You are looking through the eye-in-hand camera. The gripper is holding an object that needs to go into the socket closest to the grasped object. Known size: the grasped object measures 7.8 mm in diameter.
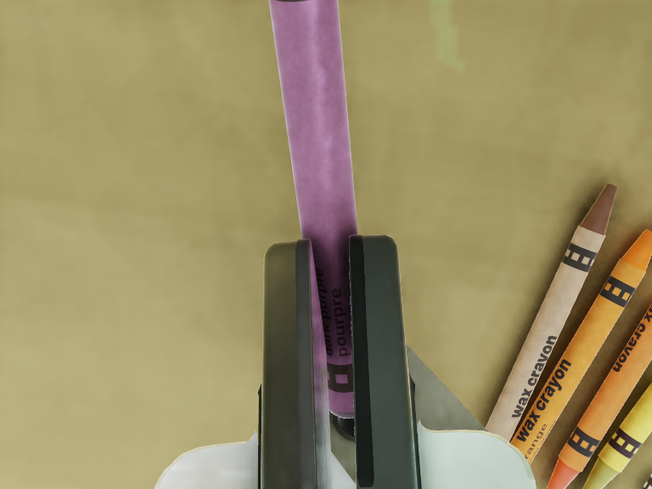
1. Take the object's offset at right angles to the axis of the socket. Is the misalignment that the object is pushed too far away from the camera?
No

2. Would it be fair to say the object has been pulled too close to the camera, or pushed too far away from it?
pulled

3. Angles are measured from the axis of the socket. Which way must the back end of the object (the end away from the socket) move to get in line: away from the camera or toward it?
Toward it

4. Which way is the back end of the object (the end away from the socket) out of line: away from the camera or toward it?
Away from the camera

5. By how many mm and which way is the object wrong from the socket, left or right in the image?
2.0 mm left

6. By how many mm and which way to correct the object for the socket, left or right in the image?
2.0 mm right

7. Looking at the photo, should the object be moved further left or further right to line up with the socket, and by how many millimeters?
Further right, 2.0 mm
